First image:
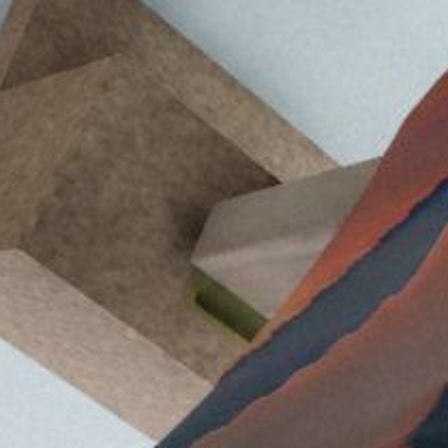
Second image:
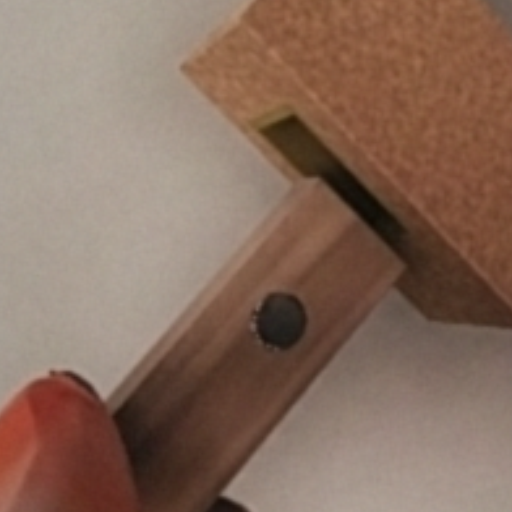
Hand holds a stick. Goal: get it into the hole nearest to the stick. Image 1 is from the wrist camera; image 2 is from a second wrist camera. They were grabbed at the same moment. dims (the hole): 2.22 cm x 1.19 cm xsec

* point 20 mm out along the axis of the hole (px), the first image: [416, 299]
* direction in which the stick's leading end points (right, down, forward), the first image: [-0.63, 0.17, 0.76]
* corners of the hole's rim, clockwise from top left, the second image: [257, 129], [294, 113], [410, 233], [363, 237]
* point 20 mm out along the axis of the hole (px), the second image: [240, 292]
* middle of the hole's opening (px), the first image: [293, 309]
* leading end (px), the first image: [262, 277]
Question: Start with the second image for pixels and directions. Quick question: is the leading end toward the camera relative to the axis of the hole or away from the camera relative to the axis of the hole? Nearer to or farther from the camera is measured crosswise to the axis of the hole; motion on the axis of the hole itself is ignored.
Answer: away
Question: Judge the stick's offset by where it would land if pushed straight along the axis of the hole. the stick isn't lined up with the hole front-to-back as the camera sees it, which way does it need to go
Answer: forward, toward the camera
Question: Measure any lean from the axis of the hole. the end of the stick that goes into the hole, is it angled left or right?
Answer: right
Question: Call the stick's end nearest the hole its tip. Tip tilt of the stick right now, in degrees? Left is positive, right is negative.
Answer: -2°
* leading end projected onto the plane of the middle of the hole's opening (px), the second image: [361, 211]
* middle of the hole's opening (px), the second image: [331, 180]
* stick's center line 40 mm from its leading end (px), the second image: [158, 451]
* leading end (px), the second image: [353, 221]
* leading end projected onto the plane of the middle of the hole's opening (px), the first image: [252, 279]
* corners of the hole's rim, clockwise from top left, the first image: [241, 204], [385, 317], [343, 411], [193, 301]
